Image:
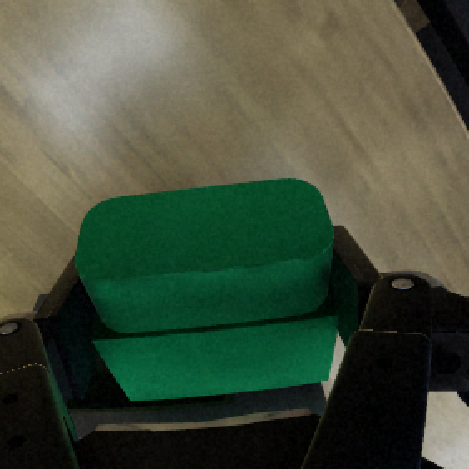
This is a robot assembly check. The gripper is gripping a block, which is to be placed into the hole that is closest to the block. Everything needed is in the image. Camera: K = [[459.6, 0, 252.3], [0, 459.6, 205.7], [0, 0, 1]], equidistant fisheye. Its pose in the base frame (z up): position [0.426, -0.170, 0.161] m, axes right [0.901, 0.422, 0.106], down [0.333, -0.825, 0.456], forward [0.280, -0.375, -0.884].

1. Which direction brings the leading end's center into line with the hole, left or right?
left
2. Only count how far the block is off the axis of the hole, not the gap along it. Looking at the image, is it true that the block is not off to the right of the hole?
No
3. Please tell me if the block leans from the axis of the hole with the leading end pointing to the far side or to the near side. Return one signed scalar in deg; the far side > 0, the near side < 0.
14
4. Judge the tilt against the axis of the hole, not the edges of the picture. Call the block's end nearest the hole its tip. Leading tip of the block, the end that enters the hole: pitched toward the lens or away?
Away
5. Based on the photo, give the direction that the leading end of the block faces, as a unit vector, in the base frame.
[0.48, -0.84, -0.26]
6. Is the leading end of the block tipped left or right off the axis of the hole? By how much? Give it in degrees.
right, 4 degrees
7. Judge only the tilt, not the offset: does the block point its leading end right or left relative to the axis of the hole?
right
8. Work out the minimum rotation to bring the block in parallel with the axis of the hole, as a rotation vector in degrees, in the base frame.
[-13, -7, -1]
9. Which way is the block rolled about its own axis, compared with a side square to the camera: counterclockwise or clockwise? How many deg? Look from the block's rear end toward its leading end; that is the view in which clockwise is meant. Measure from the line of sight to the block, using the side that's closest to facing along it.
clockwise, 6 degrees
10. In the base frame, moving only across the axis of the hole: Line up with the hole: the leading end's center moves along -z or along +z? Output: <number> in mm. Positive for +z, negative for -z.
-2
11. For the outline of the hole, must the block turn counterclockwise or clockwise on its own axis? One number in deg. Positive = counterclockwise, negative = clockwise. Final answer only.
1
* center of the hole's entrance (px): [130, 372]
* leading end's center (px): [224, 351]
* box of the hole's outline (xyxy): [37, 333, 224, 409]
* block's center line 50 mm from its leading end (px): [204, 249]
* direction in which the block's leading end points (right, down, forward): [0.05, 0.74, 0.67]
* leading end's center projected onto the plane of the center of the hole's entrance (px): [227, 369]
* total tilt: 15 degrees
